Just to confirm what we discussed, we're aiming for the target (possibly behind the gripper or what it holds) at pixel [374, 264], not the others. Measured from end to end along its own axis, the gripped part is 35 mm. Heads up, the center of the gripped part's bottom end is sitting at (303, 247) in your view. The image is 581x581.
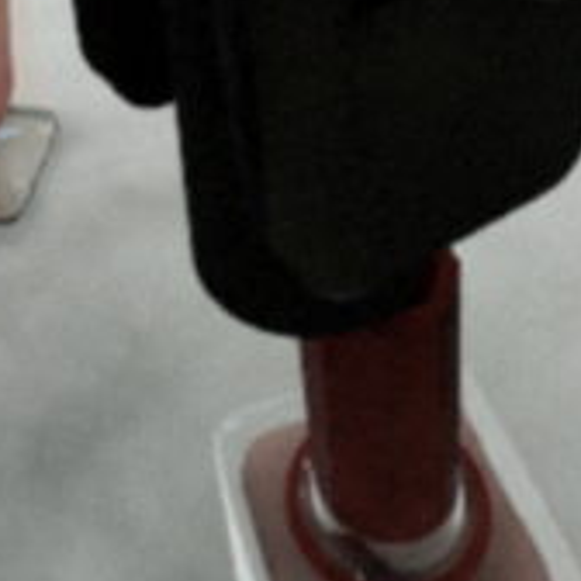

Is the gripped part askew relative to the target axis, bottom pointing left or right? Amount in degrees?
left, 2 degrees

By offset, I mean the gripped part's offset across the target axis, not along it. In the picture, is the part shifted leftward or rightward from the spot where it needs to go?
It's shifted leftward.

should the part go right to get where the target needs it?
yes

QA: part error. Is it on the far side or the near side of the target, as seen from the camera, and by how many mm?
Near side, 1 mm

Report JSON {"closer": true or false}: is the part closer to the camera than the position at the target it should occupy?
{"closer": true}

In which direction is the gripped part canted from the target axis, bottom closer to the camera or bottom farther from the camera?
closer

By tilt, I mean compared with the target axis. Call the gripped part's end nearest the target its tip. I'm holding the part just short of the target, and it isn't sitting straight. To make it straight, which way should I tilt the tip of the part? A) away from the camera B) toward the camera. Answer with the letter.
A
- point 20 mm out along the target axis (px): (364, 67)
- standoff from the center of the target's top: 3 mm
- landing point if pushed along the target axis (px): (306, 277)
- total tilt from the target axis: 4 degrees
